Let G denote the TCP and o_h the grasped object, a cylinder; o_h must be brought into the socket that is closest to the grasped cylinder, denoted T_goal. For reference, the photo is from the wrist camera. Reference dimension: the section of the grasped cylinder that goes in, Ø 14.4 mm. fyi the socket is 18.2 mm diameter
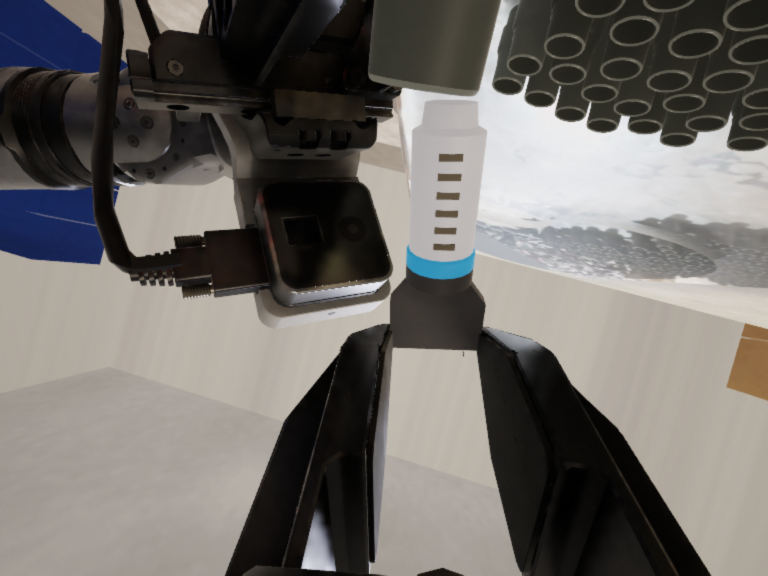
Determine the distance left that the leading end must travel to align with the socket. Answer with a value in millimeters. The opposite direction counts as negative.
5.9
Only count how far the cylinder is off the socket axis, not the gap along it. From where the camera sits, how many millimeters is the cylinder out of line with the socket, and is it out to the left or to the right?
5.9 mm, to the right
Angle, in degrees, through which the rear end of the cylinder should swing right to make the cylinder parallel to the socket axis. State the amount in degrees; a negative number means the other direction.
-8
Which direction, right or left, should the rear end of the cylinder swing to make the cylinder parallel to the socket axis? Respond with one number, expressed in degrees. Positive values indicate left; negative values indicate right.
8
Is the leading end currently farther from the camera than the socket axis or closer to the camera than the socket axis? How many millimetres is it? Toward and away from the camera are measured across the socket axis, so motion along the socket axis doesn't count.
Unclear from this view: somewhere between 6.0 mm closer and 6.0 mm farther. A closer look or another angle would help.
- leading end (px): (451, 102)
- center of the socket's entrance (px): (422, 86)
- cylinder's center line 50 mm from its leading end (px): (435, 319)
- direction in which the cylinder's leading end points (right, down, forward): [-0.01, -0.86, -0.51]
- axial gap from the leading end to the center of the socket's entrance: 1.8 mm
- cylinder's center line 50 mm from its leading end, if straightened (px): (409, 317)
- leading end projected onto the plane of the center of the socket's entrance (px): (453, 91)
